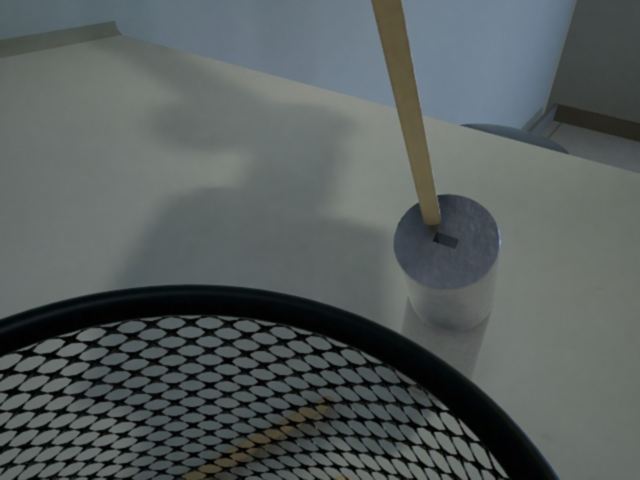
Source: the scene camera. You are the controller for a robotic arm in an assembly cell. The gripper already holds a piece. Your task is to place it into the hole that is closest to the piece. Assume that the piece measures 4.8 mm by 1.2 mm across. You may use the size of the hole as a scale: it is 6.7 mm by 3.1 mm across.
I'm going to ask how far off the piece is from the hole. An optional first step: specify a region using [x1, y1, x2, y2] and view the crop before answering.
[370, 160, 490, 280]
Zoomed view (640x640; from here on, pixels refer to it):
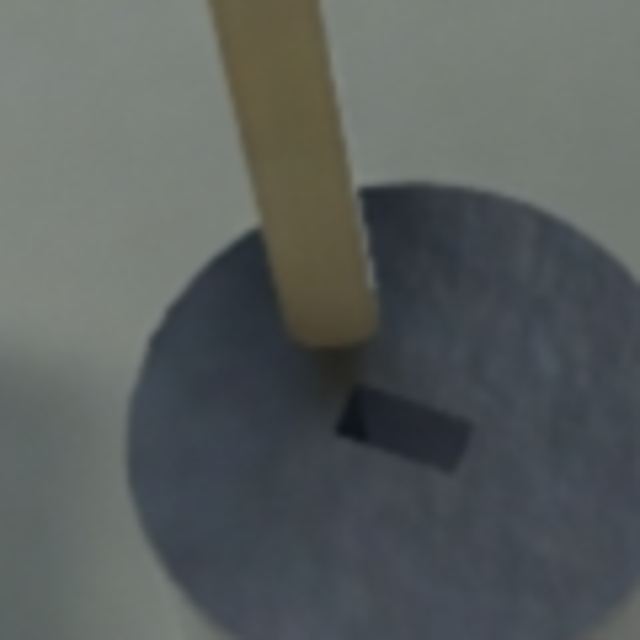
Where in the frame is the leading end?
(335, 337)
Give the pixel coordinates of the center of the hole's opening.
(404, 428)
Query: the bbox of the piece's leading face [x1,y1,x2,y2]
[291, 323, 380, 351]
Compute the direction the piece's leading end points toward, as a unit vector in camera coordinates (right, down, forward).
[0.25, 0.42, 0.87]
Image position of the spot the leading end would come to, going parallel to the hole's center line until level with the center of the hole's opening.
(336, 343)
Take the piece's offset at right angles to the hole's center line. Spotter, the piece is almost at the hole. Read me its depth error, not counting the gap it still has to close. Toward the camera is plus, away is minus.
-5.4 mm
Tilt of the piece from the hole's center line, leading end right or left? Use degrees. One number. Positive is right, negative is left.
1
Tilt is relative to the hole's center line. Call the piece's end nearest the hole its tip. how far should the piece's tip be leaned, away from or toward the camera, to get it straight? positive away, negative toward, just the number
+2°
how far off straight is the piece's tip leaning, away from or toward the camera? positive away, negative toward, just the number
-2°
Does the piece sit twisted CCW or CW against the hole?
It sits twisted 25° CCW.
